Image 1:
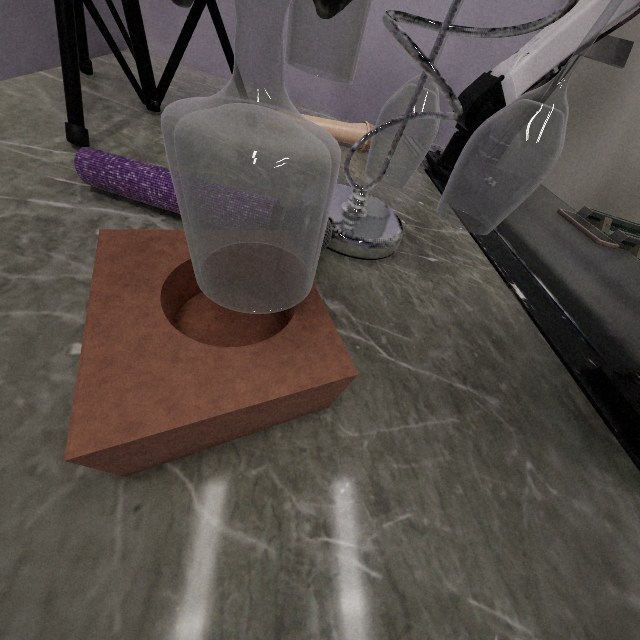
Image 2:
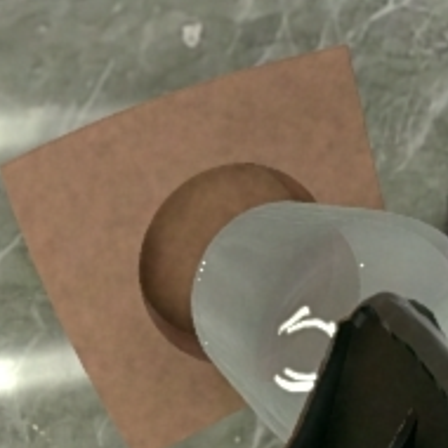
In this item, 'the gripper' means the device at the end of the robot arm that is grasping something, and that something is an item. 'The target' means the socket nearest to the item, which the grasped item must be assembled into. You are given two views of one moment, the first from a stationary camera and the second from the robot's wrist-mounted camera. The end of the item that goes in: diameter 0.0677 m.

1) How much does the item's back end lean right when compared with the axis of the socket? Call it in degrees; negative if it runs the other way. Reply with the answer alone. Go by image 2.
+4
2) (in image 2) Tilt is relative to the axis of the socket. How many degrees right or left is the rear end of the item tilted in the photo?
4° right.
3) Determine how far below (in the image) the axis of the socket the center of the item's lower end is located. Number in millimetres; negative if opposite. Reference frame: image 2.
+13.0
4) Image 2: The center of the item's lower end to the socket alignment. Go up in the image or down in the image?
up
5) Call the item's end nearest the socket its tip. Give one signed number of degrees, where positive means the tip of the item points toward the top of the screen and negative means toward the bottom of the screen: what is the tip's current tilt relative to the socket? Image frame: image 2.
-3
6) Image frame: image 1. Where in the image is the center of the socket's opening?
x=234, y=292
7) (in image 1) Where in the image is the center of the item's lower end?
x=257, y=272
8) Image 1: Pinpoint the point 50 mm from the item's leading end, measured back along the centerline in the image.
x=258, y=185
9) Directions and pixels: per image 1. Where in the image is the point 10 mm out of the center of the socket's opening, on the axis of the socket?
x=234, y=279
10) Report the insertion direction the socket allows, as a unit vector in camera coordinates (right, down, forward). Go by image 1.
[-0.25, 0.59, 0.76]
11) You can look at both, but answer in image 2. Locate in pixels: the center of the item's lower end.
x=283, y=297
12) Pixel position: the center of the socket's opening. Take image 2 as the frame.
x=240, y=267
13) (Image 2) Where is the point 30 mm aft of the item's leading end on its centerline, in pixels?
x=318, y=315
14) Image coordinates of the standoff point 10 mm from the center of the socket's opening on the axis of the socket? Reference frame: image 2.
x=246, y=273
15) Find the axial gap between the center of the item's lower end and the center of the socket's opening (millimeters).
3.6 mm
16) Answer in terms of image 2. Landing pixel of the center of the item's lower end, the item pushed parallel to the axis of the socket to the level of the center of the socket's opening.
x=280, y=294
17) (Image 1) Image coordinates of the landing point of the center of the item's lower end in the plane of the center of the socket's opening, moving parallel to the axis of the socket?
x=257, y=277
